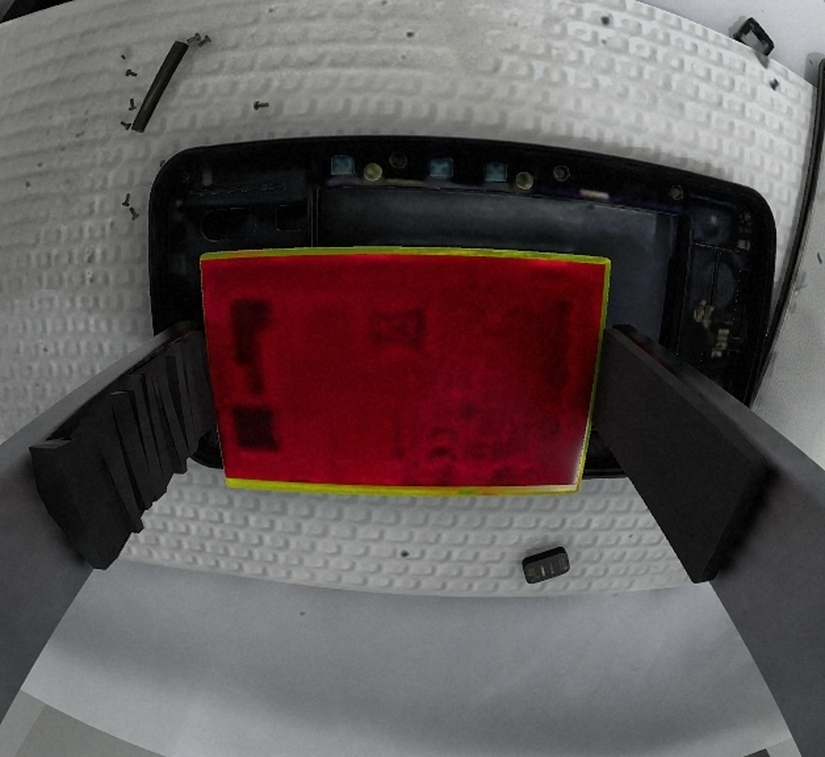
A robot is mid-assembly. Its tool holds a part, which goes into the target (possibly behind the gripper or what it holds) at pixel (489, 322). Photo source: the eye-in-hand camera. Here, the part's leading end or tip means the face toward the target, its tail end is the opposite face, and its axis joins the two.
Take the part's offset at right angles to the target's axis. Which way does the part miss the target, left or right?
left
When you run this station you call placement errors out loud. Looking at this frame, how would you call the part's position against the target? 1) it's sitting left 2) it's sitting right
1
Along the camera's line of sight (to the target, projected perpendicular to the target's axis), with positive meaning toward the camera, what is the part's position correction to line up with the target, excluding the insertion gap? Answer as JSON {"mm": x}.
{"mm": 5.4}
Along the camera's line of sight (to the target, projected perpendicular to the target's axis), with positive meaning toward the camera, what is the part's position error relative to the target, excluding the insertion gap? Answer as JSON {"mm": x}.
{"mm": -5.4}
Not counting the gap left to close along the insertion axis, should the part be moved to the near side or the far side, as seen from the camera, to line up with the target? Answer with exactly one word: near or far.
near
